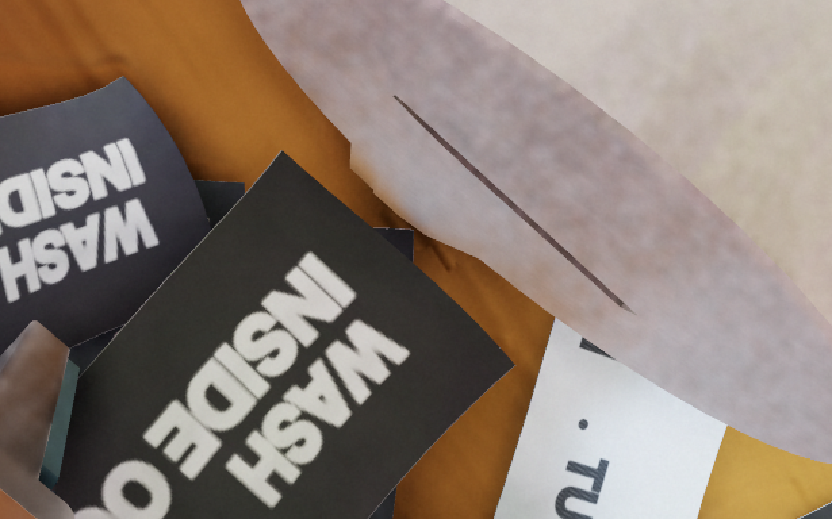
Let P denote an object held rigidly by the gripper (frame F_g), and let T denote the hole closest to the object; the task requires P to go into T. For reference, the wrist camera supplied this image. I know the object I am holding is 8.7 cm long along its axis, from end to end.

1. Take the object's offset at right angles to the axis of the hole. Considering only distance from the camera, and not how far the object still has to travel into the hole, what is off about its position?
It is too far from the camera

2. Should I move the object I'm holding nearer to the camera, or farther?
I should move it nearer.

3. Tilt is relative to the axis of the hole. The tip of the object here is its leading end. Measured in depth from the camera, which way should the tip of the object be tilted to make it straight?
Away from the camera

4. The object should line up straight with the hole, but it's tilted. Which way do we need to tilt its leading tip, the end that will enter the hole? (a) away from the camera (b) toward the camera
a

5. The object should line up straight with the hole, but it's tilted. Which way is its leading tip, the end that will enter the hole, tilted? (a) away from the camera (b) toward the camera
b

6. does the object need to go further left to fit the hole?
no
